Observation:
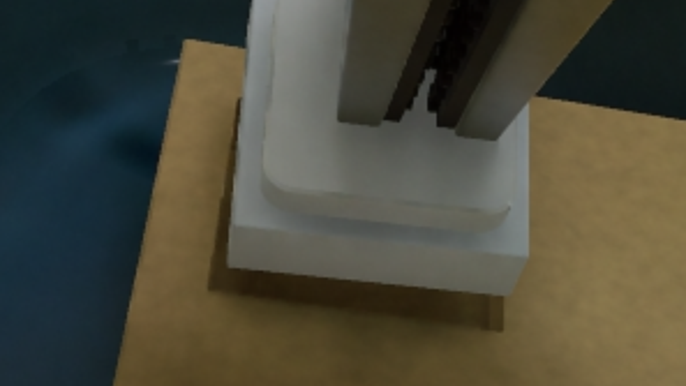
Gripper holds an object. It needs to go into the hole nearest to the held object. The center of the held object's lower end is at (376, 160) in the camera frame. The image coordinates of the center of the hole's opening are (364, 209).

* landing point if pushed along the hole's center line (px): (365, 210)
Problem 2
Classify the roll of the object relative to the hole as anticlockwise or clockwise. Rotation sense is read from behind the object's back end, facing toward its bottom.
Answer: anticlockwise
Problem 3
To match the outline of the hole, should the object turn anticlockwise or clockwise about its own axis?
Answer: clockwise
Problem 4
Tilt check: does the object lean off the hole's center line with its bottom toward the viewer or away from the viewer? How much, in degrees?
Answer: away, 17°
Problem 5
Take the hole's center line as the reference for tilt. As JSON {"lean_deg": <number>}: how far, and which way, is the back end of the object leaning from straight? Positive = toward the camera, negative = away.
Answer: {"lean_deg": 17}
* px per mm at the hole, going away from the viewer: 5.8
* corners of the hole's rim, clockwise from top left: (237, 97), (502, 139), (504, 332), (205, 290)
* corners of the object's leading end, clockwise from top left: (247, 28), (511, 63), (510, 297), (226, 268)
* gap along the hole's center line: 7.8 mm
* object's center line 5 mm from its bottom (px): (382, 137)
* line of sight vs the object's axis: 32°
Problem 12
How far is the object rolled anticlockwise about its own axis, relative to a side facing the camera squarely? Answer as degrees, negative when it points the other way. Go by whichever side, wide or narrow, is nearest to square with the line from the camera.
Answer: +11
